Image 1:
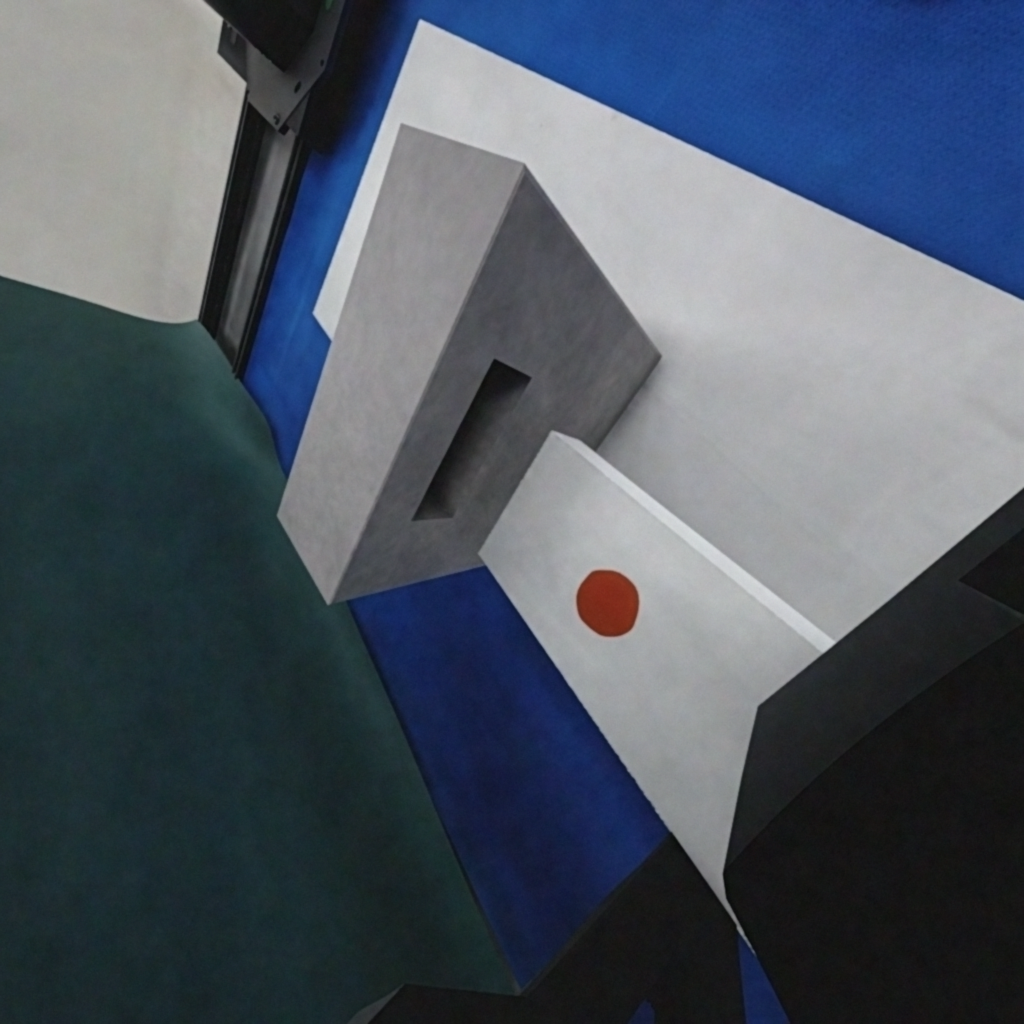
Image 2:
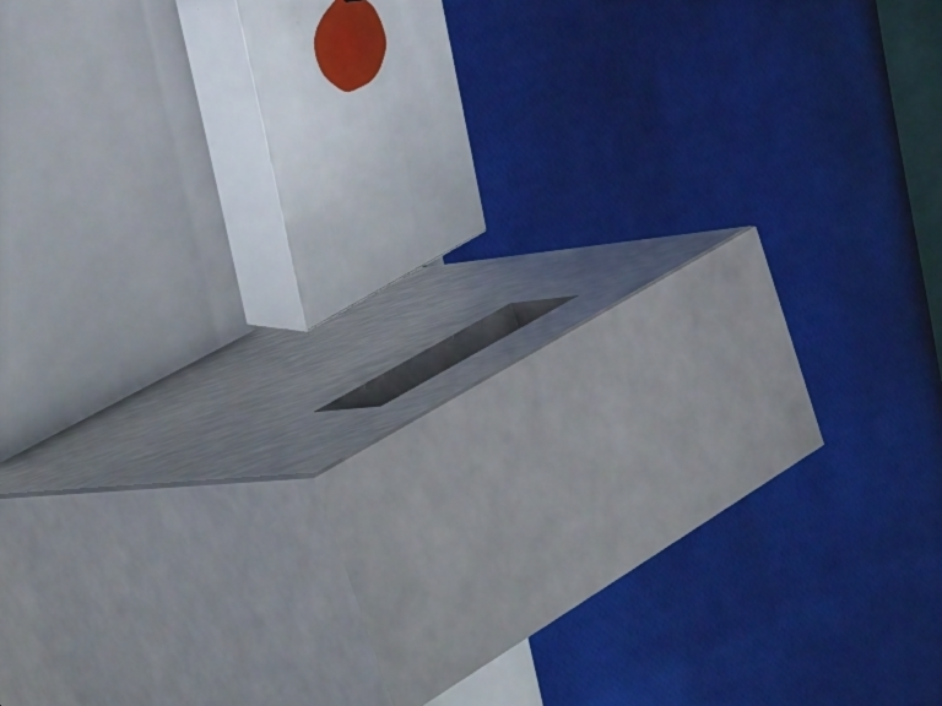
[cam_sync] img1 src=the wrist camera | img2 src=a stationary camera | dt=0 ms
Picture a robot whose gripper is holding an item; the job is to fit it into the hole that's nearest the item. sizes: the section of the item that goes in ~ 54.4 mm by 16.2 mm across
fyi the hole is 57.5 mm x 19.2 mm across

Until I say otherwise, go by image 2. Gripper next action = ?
Swing the item's tail end 6.6° to the left and 8.4° away from the viewer, pivoting on its leading end. Move the item 9.8 mm to the right and 23.7 mm toward the viewer. Then push it straight in.
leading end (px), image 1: [526, 499]
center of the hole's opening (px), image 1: [469, 451]
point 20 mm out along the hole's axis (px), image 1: [509, 488]
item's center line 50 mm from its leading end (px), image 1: [622, 602]
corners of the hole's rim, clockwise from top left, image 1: [494, 358], [531, 377], [452, 517], [411, 520]
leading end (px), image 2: [369, 277]
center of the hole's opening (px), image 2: [448, 352]
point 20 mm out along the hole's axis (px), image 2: [415, 255]
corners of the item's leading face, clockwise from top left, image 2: [246, 325], [427, 225], [487, 230], [307, 332]
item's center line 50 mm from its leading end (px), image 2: [318, 35]
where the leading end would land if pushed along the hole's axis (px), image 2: [392, 345]
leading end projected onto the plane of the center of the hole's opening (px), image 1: [501, 475]
